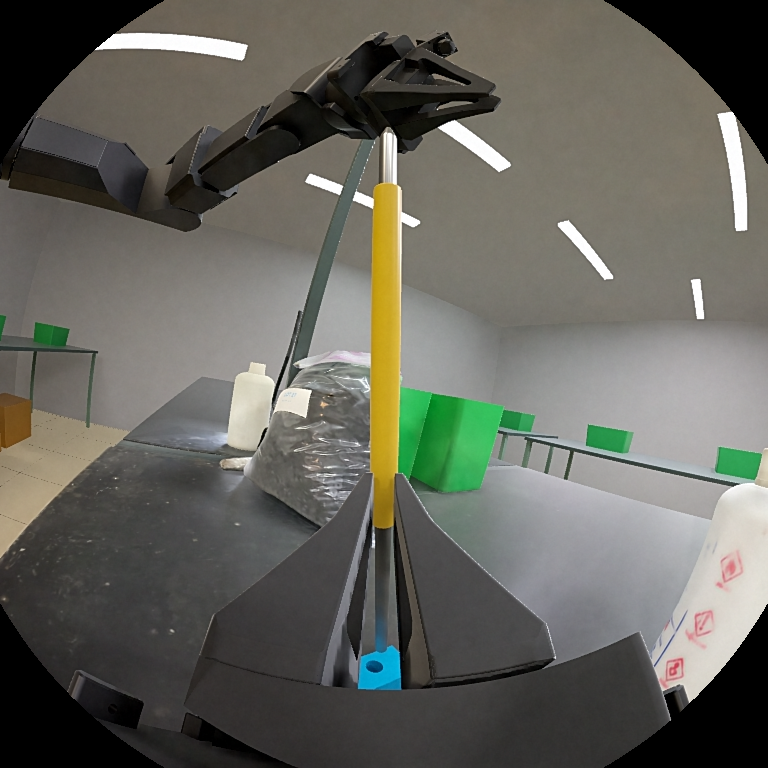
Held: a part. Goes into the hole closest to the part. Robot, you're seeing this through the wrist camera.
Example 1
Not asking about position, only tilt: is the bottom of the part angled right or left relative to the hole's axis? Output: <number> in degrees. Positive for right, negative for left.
8

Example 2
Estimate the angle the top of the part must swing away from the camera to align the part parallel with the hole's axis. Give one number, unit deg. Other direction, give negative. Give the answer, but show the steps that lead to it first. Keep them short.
Bottom at [381, 648]
50 mm back along its center line: [382, 594]
If it were straight, that would be at [399, 586]
The difference has a component of 10.5 px toward the camera
At about 1.19 px/mm, that's 10.5 / 1.19 = 8.8 mm
Its top leans asin(8.8 / 50) = 10° that way, so its bottom points away from the camera
=> 10

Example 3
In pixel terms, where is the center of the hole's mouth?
[374, 666]

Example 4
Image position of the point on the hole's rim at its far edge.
[376, 660]

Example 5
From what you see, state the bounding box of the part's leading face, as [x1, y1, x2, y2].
[375, 644, 387, 653]

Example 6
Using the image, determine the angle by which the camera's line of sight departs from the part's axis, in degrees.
33°

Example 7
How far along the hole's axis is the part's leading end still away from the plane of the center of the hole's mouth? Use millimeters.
20.6 mm

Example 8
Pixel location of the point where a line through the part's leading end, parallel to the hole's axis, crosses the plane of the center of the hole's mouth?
[375, 668]

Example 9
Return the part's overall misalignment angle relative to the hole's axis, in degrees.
13°

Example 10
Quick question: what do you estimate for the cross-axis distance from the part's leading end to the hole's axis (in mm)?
1.6 mm
